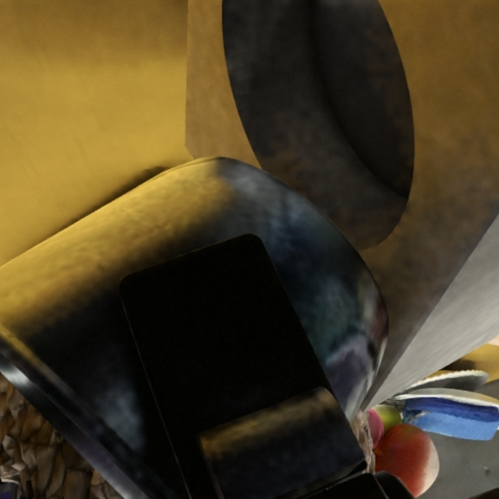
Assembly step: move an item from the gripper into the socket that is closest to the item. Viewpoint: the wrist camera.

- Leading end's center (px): (282, 258)
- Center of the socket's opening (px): (302, 95)
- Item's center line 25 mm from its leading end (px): (204, 338)
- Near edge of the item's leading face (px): (355, 239)
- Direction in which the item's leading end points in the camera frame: [0.65, -0.65, 0.39]
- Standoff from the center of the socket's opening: 13.3 mm
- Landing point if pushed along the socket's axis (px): (332, 236)
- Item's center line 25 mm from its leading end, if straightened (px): (179, 304)
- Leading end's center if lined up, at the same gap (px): (246, 115)
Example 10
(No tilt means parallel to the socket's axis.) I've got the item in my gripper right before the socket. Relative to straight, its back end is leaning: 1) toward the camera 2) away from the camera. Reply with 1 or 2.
1
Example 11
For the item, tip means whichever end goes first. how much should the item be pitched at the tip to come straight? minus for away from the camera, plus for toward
+6°
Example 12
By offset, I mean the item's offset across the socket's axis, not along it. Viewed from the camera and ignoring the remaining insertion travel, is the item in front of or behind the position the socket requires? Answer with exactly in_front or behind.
behind
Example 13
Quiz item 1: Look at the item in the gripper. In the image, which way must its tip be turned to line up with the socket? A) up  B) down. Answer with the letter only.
B
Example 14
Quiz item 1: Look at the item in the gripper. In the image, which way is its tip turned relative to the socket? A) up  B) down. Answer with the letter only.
A
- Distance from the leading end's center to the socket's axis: 32.2 mm
